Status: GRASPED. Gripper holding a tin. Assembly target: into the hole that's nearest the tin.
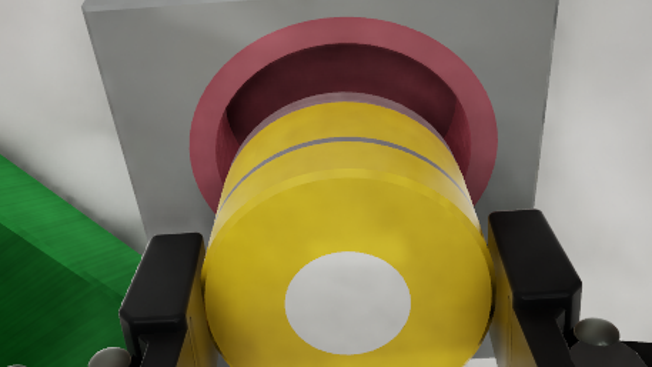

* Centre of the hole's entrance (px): (343, 157)
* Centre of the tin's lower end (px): (343, 202)
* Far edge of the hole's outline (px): (347, 250)
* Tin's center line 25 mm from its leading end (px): (347, 295)
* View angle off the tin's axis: 29°
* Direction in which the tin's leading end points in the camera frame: [0.01, -0.44, 0.90]
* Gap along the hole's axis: 7 mm
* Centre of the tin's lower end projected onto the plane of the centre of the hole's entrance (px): (342, 174)
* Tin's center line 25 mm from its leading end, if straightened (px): (349, 322)
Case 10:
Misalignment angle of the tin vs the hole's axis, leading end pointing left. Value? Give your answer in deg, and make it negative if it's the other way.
0
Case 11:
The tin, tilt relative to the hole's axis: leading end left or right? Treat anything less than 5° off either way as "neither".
neither
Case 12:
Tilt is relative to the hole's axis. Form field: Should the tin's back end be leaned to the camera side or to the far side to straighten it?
The back end should be leaned 11° to the far side.
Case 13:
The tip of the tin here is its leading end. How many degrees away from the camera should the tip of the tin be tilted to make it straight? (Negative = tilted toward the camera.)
-11°
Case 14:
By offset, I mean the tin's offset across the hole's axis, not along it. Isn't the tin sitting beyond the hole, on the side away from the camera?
Yes
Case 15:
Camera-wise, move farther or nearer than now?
Nearer
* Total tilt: 11°
